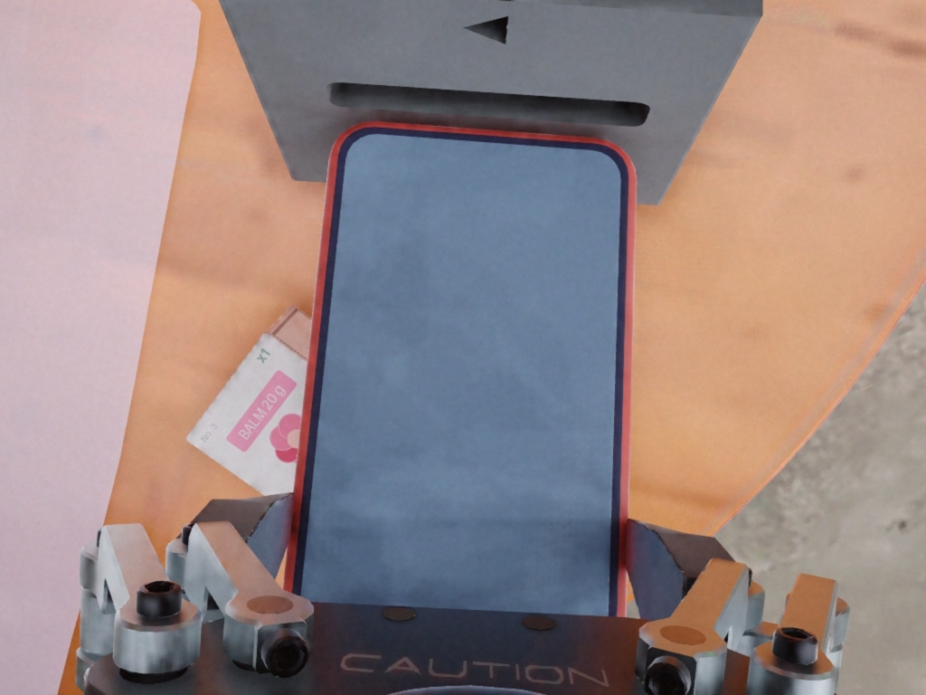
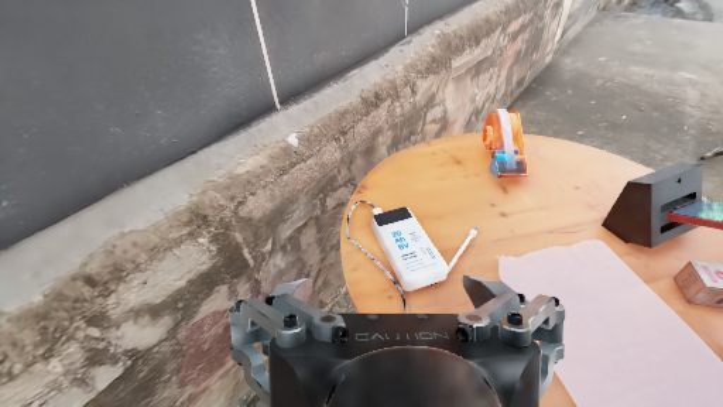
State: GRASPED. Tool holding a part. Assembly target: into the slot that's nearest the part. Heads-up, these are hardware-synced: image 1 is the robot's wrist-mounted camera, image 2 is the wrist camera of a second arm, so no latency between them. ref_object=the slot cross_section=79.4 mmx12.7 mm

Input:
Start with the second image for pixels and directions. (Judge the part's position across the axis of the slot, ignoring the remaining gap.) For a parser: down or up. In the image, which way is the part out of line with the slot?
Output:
down
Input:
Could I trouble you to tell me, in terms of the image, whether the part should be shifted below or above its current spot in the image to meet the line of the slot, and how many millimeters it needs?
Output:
Above, 10.3 mm
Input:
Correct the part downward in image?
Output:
No
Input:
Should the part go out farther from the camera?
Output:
No
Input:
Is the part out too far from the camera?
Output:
Yes
